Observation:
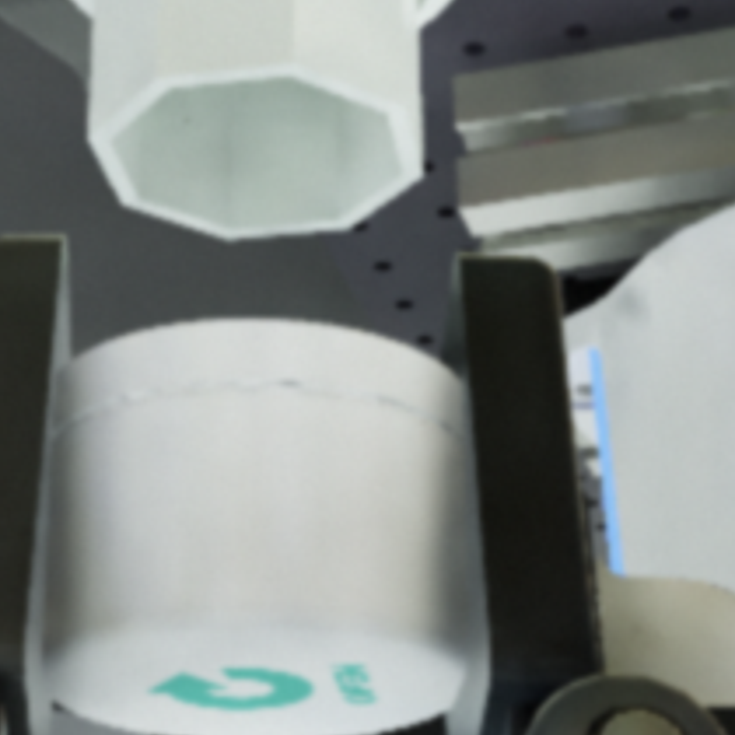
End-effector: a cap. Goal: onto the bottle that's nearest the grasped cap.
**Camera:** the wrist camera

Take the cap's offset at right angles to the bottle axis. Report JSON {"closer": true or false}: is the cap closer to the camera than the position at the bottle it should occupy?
{"closer": false}
